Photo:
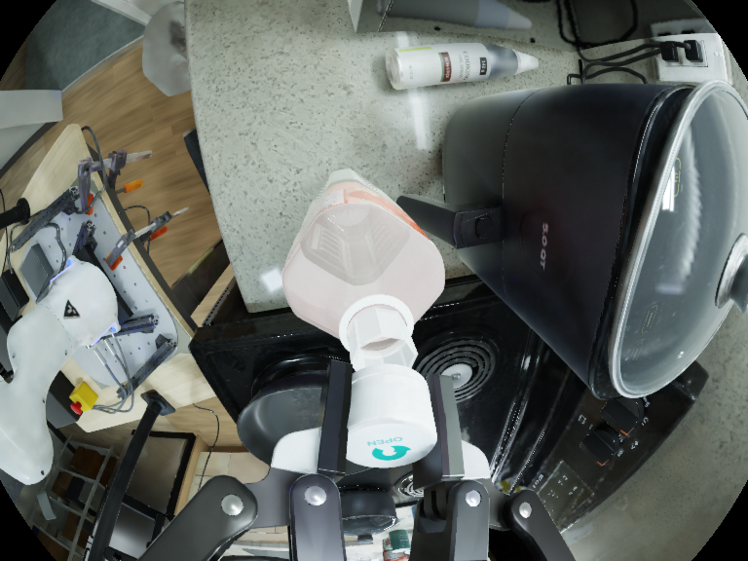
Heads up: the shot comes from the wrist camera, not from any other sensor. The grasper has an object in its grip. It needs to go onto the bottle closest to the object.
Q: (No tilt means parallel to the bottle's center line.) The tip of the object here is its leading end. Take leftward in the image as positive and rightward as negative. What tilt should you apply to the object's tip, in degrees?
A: 4°
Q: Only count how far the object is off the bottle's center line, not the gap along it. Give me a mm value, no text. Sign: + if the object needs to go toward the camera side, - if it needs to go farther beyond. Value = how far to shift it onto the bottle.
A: 4.2
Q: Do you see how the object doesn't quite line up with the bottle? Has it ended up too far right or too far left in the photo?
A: It's ended up too far left.
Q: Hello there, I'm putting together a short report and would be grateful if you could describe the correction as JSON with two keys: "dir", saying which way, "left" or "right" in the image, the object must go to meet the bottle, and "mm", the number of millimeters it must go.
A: {"dir": "right", "mm": 3.0}
